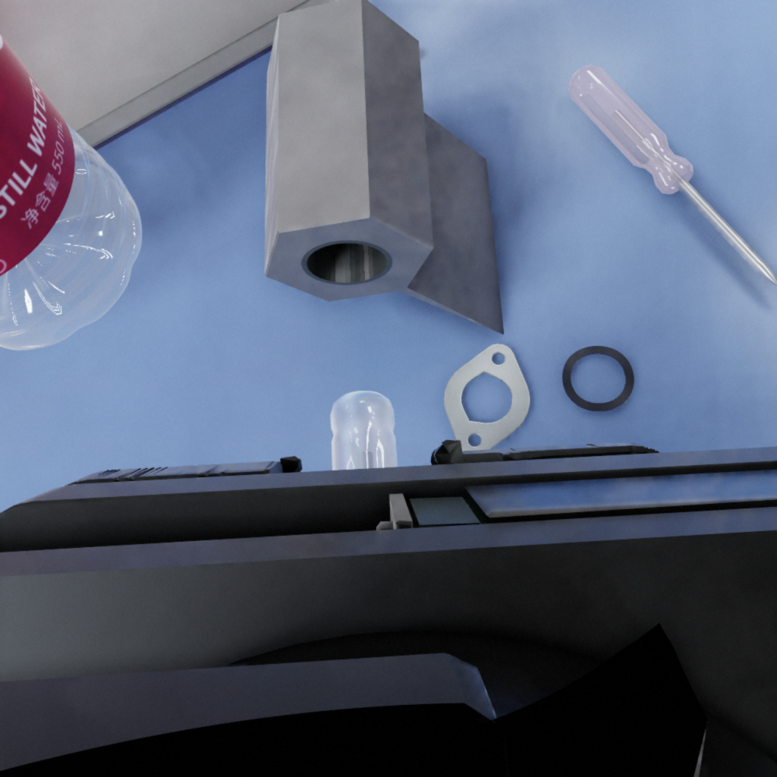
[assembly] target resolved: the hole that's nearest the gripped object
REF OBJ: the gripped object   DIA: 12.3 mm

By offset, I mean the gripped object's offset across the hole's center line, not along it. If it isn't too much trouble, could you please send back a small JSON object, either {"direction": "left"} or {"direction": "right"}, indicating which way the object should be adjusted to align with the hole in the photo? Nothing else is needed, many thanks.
{"direction": "left"}

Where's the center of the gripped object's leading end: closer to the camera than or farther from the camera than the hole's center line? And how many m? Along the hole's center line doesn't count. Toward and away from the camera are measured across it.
0.0032 m closer

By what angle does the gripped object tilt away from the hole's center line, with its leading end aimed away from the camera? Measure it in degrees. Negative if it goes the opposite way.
0
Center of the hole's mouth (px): (347, 263)
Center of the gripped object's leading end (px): (361, 394)
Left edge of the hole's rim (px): (306, 264)
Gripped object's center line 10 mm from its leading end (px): (363, 443)
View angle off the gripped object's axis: 70°
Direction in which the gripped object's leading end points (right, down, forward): [-0.06, -0.94, 0.34]
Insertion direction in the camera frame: [-0.04, -0.94, 0.34]
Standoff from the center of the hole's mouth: 0.0306 m
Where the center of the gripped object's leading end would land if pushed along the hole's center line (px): (356, 256)
